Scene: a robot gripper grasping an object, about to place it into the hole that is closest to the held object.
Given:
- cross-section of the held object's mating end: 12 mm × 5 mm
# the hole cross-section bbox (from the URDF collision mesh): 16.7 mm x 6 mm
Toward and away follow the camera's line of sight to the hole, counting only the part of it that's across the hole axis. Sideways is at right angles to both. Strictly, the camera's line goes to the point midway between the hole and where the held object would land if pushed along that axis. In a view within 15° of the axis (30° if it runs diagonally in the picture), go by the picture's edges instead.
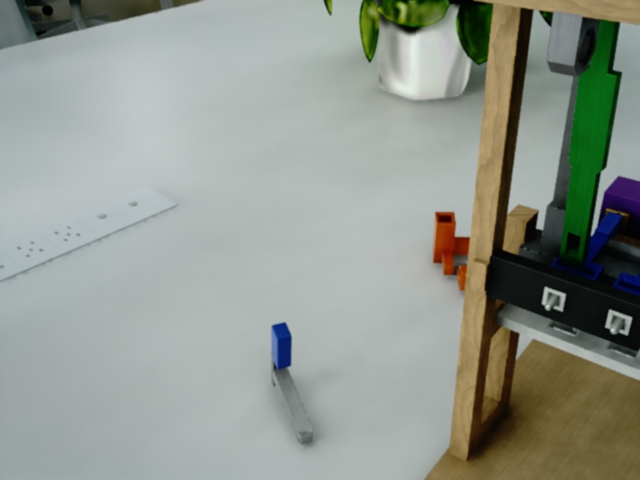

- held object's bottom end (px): (572, 264)
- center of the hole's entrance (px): (576, 266)
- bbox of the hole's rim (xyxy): [556, 257, 597, 276]
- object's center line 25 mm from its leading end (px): (578, 223)
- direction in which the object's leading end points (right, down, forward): [0.09, 0.80, 0.59]
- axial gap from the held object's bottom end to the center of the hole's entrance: 1 mm
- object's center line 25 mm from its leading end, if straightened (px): (580, 220)
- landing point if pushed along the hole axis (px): (571, 266)
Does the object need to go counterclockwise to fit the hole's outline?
Yes
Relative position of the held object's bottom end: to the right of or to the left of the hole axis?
left
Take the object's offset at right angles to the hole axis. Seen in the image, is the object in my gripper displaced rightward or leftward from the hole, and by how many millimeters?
Leftward, 2 mm
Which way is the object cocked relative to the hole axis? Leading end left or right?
right
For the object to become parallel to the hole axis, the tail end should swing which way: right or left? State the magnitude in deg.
2° right
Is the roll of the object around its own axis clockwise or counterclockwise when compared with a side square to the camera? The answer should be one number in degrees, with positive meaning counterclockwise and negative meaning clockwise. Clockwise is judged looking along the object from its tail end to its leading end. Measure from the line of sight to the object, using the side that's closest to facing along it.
-24
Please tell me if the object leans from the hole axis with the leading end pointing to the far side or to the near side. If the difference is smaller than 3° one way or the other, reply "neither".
far side
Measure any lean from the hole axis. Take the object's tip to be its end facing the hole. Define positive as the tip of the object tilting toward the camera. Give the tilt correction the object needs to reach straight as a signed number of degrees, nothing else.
5
